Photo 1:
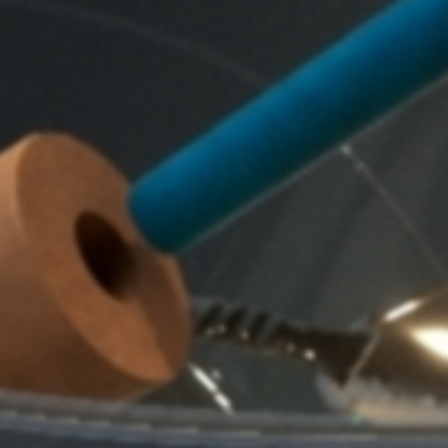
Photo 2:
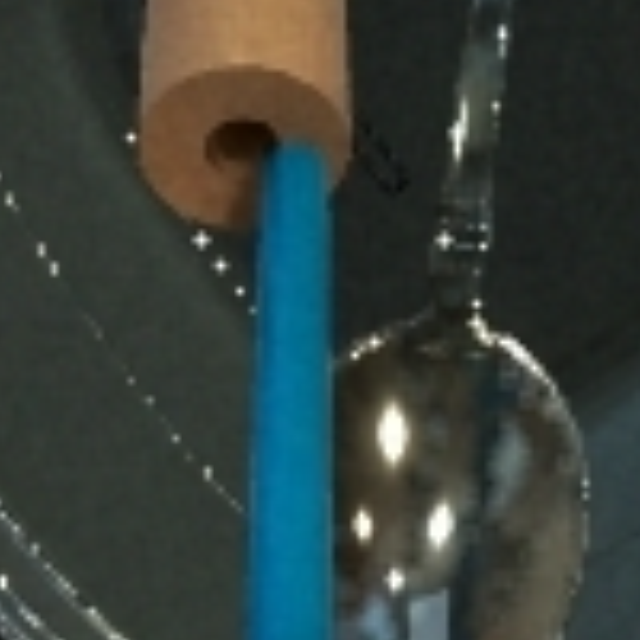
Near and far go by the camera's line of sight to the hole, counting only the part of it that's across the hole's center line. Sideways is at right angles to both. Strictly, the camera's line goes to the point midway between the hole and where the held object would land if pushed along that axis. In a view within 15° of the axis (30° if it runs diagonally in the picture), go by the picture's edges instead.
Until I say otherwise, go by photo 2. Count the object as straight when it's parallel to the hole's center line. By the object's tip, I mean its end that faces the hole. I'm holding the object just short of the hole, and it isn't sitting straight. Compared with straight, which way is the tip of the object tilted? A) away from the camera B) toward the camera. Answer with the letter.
A
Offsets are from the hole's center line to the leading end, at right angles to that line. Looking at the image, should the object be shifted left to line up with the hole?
Yes
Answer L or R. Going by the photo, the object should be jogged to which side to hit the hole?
L
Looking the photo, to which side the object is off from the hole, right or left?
Right
